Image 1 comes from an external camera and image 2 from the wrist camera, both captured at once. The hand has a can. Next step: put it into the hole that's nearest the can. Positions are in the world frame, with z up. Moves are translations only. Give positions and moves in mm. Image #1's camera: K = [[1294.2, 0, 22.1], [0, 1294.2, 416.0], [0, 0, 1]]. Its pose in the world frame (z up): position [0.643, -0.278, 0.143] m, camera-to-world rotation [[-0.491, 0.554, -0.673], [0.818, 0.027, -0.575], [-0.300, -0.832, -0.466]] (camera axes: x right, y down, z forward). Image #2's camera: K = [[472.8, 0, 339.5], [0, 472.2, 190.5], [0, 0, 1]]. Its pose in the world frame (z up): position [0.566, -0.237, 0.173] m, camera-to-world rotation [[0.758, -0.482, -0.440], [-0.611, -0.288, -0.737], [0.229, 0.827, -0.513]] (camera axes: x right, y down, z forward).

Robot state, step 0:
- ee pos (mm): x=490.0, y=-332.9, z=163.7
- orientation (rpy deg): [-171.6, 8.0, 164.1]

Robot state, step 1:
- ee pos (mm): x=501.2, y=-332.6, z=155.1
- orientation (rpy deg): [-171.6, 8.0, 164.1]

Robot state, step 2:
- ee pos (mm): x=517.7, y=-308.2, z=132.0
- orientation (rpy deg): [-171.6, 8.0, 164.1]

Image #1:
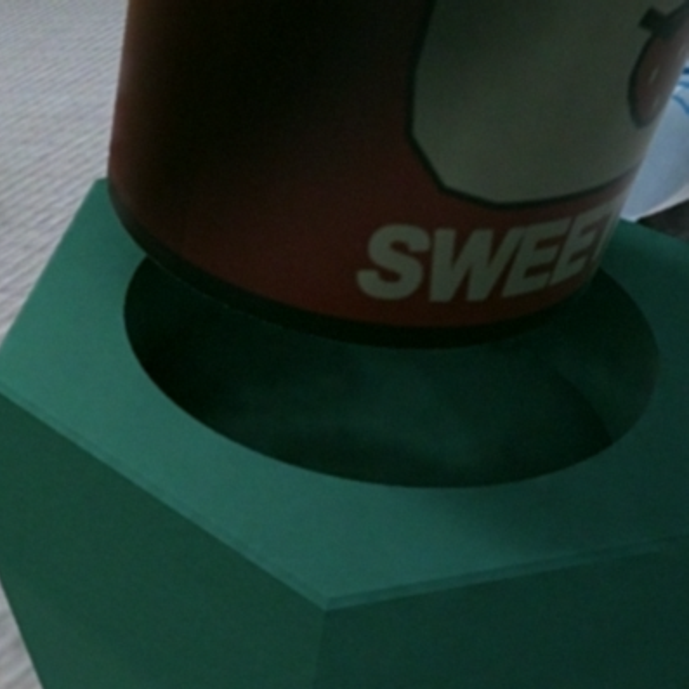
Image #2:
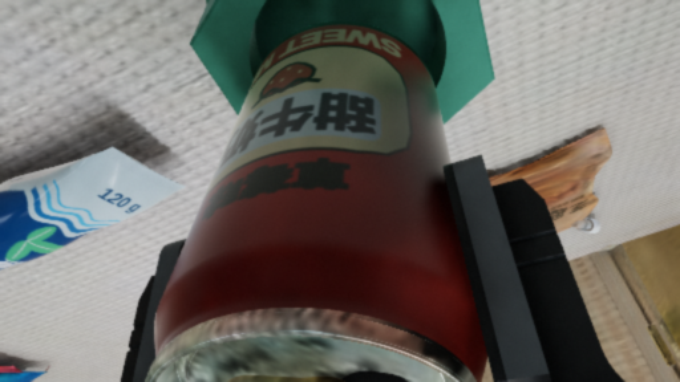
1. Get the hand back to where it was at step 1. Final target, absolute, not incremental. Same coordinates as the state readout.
x=501.2, y=-332.6, z=155.1
